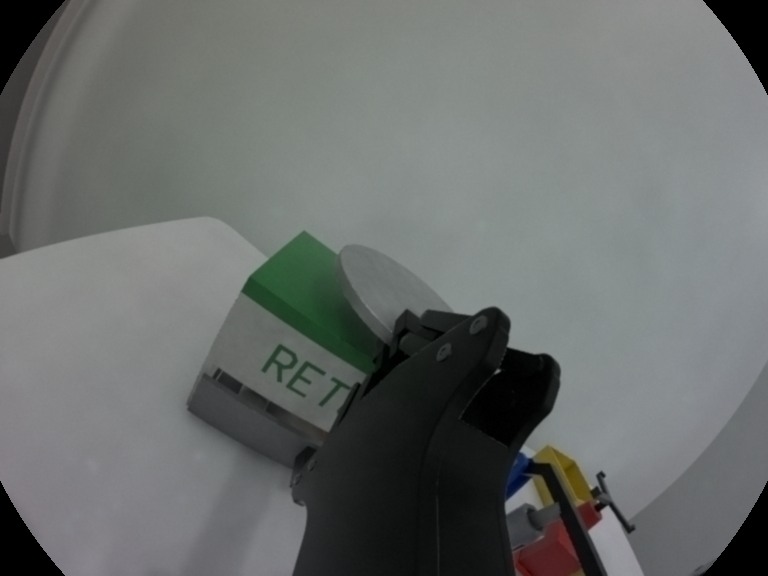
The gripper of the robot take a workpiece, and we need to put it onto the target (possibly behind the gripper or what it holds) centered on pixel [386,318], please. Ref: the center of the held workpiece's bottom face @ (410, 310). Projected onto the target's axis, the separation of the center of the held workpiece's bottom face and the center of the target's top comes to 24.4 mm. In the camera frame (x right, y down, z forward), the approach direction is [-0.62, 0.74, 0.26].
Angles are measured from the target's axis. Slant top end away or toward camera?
away
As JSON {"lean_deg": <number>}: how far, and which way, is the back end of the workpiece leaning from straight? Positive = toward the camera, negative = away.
{"lean_deg": 4.3}
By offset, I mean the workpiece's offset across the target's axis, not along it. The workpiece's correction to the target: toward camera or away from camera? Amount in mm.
Away from camera, 32.6 mm.
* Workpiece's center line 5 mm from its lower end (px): (416, 304)
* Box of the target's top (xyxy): [248, 229, 492, 428]
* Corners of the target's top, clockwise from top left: (248, 275), (303, 229), (451, 337), (492, 428)
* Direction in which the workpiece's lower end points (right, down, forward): [-0.61, 0.72, 0.33]
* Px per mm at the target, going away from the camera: 0.5
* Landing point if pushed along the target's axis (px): (384, 340)
